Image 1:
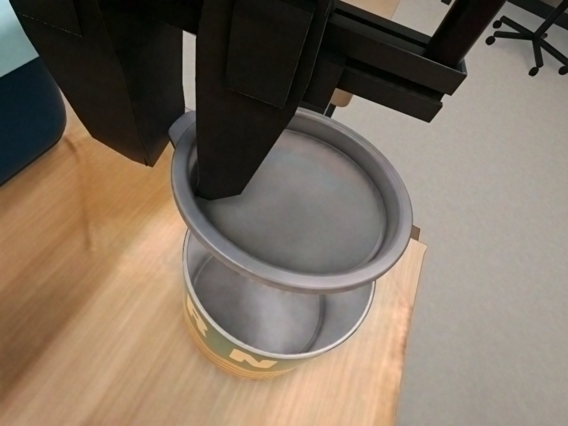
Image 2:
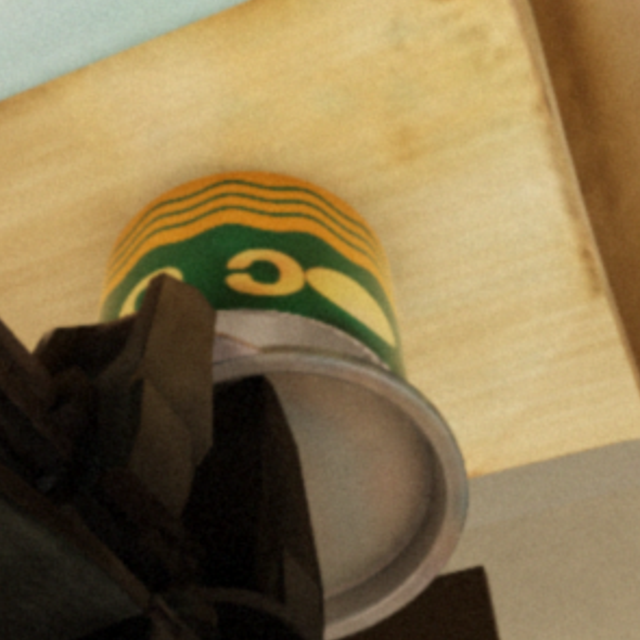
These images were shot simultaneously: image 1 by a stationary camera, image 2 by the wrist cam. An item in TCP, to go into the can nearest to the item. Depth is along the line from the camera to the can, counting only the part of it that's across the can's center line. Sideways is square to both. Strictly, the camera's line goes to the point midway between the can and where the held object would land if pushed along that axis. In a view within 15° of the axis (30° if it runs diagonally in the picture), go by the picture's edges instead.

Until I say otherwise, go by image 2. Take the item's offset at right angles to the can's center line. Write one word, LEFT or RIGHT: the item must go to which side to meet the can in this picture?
LEFT
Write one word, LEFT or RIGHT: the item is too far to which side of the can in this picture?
RIGHT
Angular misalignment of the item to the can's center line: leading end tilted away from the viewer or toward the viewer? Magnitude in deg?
away, 4°
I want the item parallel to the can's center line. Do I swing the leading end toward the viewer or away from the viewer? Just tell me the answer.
toward
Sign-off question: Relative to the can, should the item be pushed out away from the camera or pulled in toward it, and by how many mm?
Out away from the camera, 8.2 mm
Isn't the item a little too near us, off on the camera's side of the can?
Yes
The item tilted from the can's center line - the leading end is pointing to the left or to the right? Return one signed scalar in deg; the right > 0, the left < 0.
-5
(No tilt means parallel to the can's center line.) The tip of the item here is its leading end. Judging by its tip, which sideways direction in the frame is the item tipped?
Left
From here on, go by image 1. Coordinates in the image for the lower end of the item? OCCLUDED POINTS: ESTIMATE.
x=291, y=196
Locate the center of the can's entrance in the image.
x=285, y=252
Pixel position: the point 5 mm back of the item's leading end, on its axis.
x=296, y=184
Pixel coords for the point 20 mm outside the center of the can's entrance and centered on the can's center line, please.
x=303, y=221
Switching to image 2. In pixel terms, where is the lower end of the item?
x=268, y=483
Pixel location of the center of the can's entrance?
x=245, y=444
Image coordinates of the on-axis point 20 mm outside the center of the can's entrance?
x=245, y=518
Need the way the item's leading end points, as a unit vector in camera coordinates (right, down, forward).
[-0.03, -0.56, 0.83]
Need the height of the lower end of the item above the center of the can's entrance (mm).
19.4 mm
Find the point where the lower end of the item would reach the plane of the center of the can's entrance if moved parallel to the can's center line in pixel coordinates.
x=266, y=412
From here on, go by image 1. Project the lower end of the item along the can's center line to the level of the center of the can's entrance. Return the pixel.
x=276, y=228
